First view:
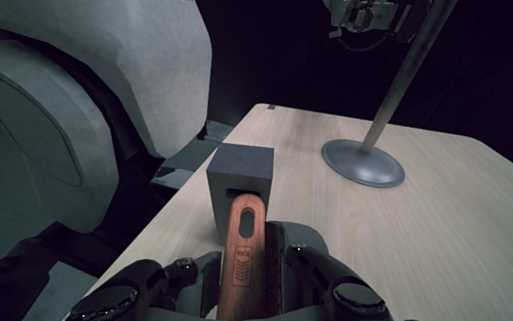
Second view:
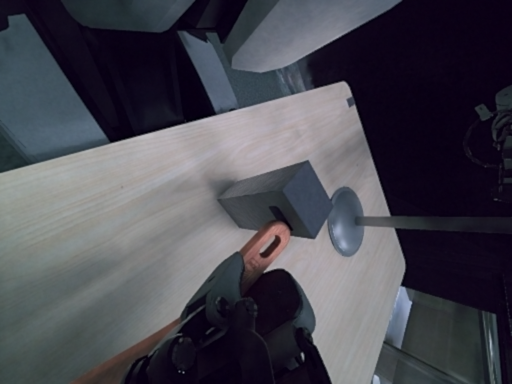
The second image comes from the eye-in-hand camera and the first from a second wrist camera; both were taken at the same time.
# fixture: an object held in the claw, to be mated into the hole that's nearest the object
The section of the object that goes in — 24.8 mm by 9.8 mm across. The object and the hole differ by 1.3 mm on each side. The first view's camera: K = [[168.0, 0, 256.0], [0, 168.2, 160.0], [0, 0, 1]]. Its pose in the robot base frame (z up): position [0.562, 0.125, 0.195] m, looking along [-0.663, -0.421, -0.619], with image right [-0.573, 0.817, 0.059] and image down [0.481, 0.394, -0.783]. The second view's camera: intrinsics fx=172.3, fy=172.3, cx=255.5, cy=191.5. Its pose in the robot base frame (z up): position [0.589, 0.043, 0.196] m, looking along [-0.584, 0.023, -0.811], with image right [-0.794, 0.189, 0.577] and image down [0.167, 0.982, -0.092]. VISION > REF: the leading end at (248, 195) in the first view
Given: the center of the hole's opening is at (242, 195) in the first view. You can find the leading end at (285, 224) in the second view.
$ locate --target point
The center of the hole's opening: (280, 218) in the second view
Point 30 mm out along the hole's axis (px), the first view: (234, 231)
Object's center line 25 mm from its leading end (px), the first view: (246, 230)
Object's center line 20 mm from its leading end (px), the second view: (267, 243)
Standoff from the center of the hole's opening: 1.9 mm
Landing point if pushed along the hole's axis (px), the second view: (286, 223)
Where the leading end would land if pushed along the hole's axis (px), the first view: (249, 193)
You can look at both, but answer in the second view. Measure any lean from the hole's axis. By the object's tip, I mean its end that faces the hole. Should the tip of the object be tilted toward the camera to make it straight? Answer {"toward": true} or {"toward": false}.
{"toward": false}
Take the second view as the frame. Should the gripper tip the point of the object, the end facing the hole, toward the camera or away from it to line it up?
Away from it
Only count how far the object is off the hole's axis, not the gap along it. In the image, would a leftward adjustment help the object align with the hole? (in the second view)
Yes
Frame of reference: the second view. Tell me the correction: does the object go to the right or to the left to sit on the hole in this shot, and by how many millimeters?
To the left, 5.7 millimeters
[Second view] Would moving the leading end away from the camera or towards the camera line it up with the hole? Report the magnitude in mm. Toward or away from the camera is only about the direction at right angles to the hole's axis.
0.3 mm towards
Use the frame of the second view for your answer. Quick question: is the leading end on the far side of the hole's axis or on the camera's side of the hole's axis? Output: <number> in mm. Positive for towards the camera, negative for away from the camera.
-0.3
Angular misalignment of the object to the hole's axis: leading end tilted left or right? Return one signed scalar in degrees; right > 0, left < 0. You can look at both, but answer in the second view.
6
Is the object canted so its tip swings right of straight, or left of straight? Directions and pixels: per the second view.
Right
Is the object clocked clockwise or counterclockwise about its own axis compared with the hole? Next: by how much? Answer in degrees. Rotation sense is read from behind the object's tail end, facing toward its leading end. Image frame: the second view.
2 deg clockwise
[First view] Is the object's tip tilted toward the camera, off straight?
Yes.
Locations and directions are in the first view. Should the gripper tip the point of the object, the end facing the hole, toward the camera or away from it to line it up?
Away from it
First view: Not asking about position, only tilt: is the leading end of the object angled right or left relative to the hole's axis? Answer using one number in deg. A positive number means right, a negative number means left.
-7
